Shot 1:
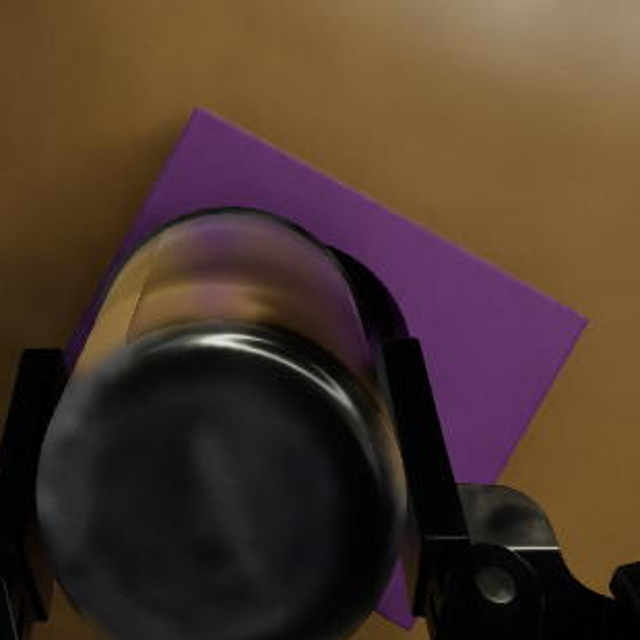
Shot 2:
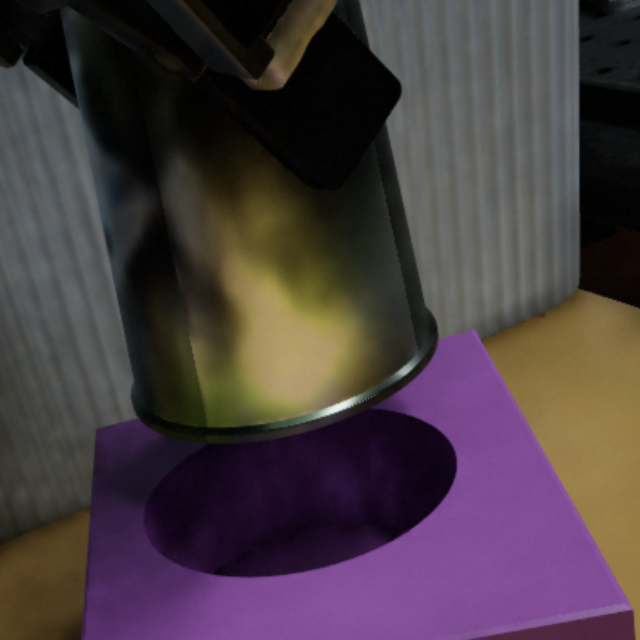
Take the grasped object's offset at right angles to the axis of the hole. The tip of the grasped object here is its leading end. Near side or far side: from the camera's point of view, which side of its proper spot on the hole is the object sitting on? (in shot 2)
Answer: Far side

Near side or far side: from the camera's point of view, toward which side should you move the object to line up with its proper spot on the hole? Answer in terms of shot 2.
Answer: Near side

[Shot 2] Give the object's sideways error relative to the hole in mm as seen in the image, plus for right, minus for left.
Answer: +3.0 mm

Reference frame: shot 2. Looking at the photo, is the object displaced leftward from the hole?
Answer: No

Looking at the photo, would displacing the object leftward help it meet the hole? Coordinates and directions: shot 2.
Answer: Yes
